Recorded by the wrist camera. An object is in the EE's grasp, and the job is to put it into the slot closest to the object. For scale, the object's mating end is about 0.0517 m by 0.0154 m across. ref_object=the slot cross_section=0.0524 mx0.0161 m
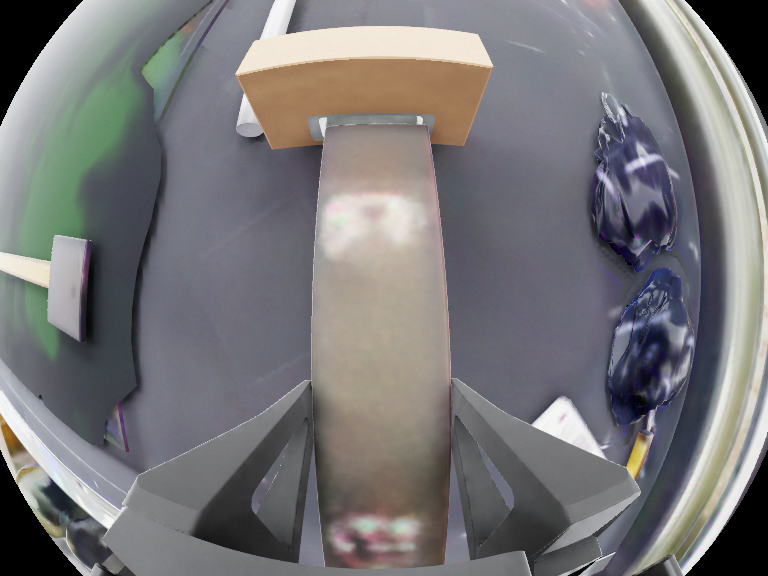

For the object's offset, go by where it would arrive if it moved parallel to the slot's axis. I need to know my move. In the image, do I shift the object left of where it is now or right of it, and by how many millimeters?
Left of it, 3 mm
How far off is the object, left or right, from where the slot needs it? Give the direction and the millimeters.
3 mm right
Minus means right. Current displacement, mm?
-3 mm
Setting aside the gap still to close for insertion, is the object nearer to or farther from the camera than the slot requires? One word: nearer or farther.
farther
